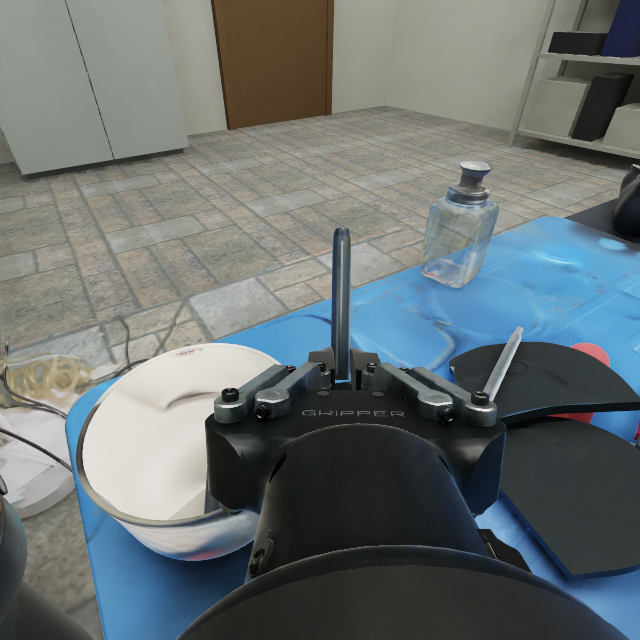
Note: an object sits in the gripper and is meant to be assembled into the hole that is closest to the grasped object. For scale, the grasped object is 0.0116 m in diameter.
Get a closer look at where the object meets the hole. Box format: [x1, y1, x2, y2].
[280, 270, 410, 400]
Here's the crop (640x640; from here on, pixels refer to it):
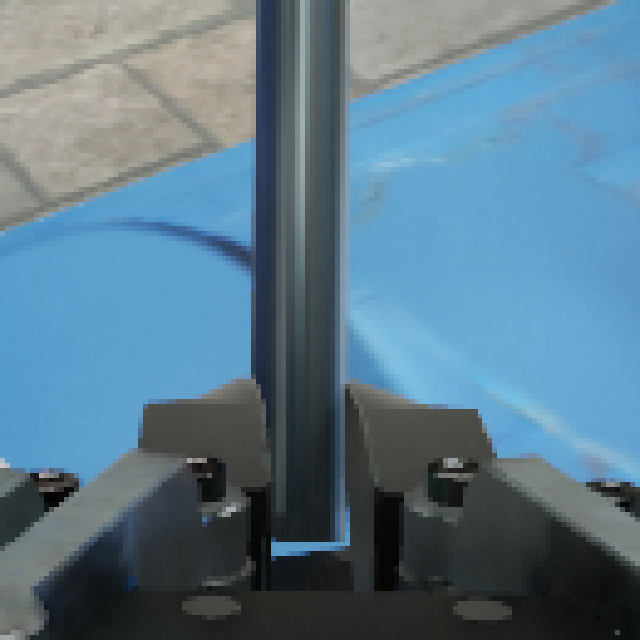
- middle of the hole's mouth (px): (359, 579)
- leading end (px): (296, 539)
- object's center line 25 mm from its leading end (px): (298, 329)
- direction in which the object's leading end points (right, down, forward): [-0.02, 0.99, -0.10]
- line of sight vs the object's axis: 87 degrees
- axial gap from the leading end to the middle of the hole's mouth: 4 mm
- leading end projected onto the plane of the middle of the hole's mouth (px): (300, 568)
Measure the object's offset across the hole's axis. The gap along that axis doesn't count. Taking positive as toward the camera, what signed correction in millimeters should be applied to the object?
+6 mm
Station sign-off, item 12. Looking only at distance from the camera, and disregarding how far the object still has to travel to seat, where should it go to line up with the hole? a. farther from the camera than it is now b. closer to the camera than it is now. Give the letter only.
b
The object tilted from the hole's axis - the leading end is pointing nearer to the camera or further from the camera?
nearer
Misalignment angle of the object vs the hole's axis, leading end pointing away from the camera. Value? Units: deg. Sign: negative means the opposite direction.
-18
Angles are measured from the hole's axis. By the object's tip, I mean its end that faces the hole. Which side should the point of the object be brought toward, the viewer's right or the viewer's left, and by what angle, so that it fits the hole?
The viewer's right, 7°
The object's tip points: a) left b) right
a
